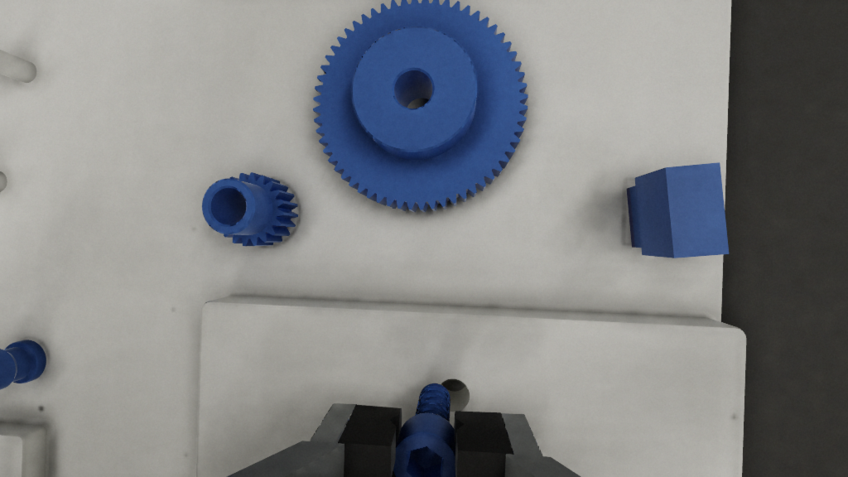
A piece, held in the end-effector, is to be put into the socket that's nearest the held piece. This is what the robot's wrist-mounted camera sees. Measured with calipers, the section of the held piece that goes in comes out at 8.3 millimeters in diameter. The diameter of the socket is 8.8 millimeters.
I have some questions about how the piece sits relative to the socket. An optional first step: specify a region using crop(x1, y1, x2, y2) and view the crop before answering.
crop(370, 347, 500, 477)
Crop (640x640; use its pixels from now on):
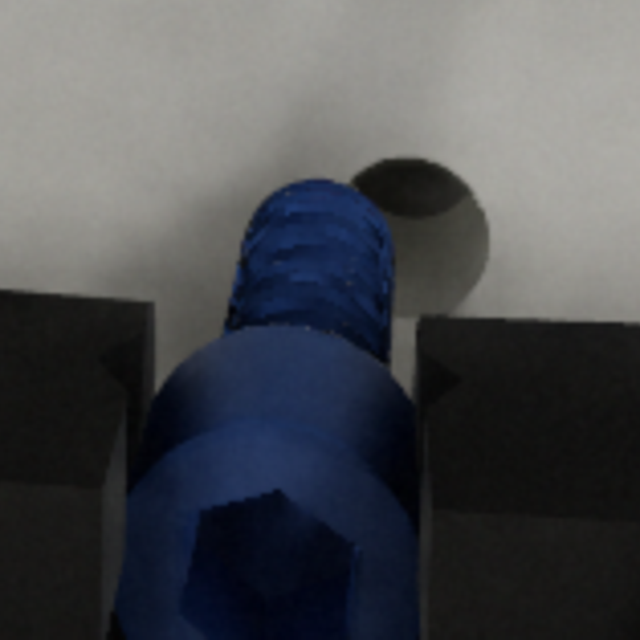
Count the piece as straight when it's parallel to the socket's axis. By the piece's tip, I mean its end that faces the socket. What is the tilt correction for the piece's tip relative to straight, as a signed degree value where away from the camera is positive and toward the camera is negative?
+3°
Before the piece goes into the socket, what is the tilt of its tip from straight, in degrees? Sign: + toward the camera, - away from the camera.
+3°
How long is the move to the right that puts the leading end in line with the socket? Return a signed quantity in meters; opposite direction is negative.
+0.0048
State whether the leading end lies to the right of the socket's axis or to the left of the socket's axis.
left
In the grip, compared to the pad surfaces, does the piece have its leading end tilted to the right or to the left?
right
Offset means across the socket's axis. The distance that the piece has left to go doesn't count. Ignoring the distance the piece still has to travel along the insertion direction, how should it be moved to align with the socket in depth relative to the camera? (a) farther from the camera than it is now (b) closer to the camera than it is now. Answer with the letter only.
a
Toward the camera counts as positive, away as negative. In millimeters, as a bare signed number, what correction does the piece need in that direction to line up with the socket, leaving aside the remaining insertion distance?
-0.6
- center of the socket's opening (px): [408, 238]
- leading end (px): [319, 247]
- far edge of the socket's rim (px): [399, 317]
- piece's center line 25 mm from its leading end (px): [274, 525]
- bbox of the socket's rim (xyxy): [330, 159, 486, 317]
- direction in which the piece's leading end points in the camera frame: [0.10, -0.04, 0.99]
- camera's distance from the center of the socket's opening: 11.5 cm
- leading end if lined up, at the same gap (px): [406, 271]
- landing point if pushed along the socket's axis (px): [324, 215]
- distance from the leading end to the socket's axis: 0.0049 m
